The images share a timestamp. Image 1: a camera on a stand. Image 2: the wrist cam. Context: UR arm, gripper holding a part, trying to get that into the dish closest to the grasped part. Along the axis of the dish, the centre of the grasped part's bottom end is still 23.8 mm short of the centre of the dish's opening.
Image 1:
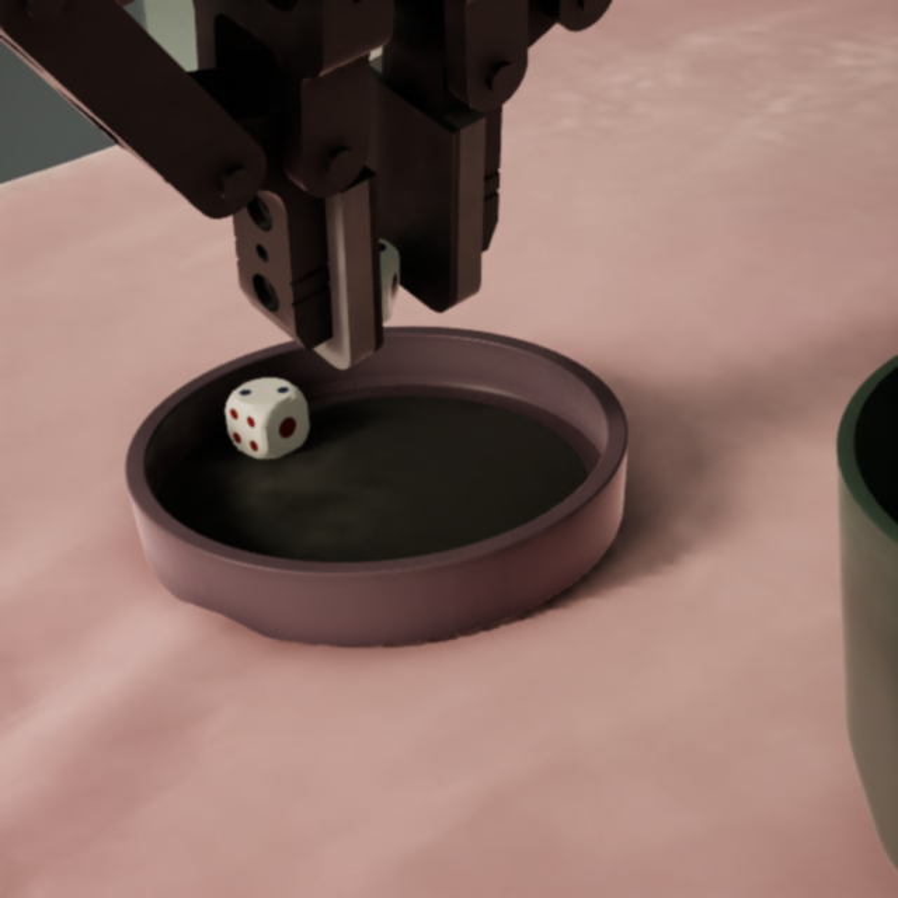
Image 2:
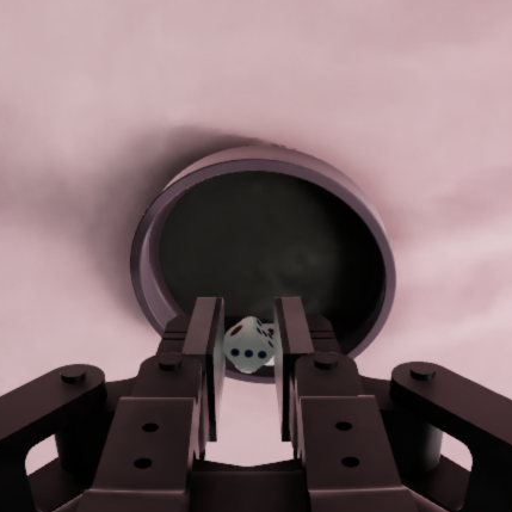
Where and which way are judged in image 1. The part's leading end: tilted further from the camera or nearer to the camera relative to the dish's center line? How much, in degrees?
Further, 16°

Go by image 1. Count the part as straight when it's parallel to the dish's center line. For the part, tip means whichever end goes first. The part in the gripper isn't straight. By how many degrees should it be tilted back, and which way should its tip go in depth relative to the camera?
16°, tip toward the camera

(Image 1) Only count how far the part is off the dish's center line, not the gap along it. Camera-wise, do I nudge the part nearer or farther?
nearer

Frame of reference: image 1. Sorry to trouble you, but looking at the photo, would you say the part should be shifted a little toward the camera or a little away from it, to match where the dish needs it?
toward

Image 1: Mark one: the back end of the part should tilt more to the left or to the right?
left
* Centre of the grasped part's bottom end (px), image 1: [361, 306]
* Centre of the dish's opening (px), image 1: [375, 438]
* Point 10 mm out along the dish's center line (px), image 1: [370, 384]
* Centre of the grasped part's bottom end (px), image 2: [249, 336]
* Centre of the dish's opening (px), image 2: [260, 285]
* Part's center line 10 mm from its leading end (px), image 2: [248, 352]
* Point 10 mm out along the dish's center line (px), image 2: [256, 304]
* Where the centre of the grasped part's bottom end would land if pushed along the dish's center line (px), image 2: [259, 287]
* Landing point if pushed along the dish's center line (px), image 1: [373, 435]
